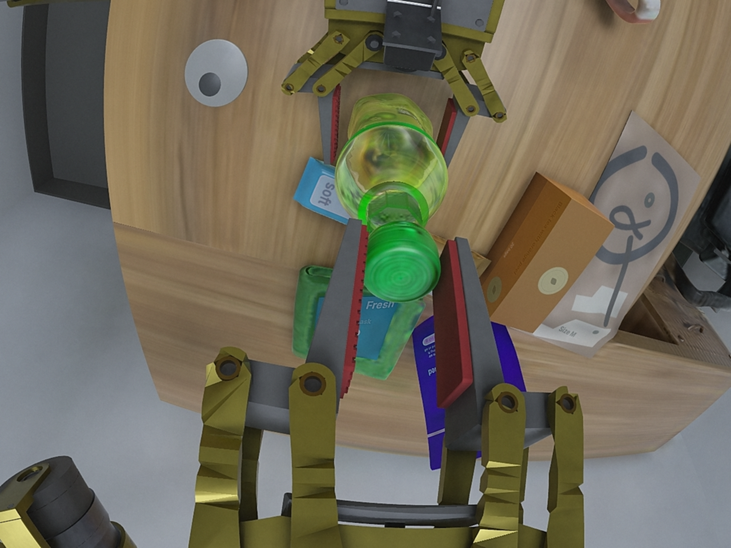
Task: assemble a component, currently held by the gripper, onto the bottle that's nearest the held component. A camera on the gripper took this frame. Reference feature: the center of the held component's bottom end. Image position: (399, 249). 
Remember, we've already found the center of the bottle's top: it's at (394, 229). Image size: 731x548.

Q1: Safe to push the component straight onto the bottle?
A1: No. Tilt the component's back end 5.0° toward the viewer, pivoting on its leading end. Move the component 2 mm to the left and 4 mm toward the viewer. Then guide it straight on.
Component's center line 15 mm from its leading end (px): (400, 274)
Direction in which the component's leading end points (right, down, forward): [0.05, -0.67, 0.74]
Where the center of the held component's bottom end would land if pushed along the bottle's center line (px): (399, 236)
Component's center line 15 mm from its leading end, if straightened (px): (401, 271)
